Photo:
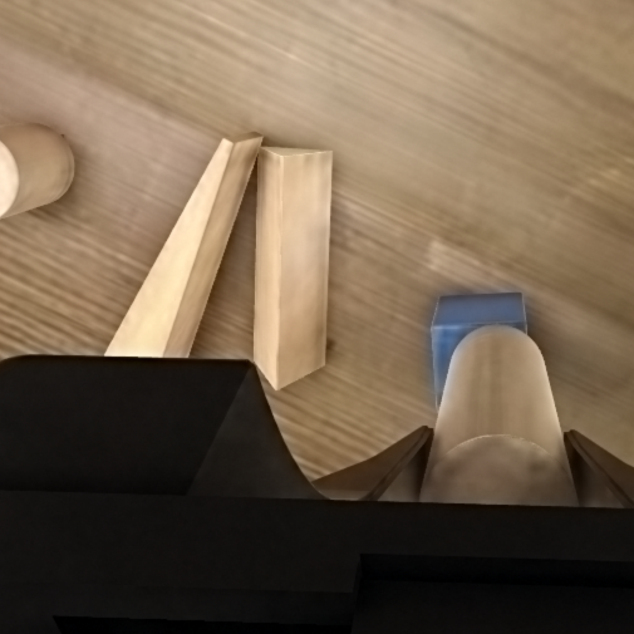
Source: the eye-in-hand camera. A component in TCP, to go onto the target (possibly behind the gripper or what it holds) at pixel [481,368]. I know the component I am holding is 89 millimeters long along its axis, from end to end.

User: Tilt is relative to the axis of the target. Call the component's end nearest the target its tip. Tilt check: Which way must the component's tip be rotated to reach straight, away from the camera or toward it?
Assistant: The tip must be rotated 7° toward the camera.
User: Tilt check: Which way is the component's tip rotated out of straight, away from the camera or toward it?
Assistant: The tip is rotated 7° away from the camera.
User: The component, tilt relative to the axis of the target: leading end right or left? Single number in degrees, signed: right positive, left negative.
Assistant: 0
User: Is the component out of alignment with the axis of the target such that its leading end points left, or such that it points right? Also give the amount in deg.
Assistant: 0°
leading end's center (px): (497, 372)
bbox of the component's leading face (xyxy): [449, 324, 545, 420]
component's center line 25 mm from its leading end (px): (497, 399)
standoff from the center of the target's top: 2 mm
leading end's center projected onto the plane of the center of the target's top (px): (497, 369)
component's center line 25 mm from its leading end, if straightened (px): (497, 411)
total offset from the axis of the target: 5 mm
